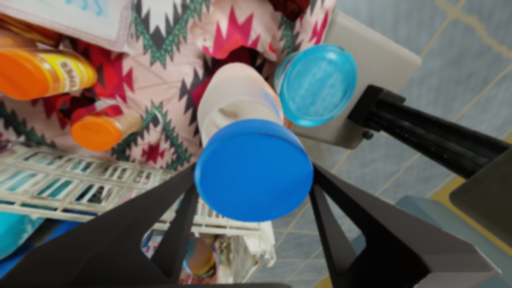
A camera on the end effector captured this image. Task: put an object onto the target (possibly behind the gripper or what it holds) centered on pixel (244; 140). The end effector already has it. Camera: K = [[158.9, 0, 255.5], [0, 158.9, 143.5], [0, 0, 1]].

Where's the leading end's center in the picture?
(254, 168)

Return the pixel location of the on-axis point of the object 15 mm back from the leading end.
(254, 181)

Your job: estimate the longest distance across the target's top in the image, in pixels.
83 px

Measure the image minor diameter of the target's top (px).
71 px

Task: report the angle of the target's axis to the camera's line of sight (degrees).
31 degrees

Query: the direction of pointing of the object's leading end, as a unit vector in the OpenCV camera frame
[-0.02, -0.46, 0.89]

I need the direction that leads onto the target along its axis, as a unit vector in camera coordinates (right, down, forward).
[-0.13, -0.54, 0.83]

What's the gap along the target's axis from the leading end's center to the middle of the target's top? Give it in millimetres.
29.0 mm

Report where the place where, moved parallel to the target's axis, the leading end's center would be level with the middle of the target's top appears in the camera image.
(250, 147)

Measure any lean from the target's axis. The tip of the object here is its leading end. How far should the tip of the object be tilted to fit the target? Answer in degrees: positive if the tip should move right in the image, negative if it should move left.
-6°

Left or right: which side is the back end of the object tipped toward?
Left

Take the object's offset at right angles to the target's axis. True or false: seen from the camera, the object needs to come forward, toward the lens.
True

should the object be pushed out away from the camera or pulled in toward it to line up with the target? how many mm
pulled in toward the camera, 7.9 mm

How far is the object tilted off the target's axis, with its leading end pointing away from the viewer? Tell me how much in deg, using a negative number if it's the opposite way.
6

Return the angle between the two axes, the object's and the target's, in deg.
8 degrees
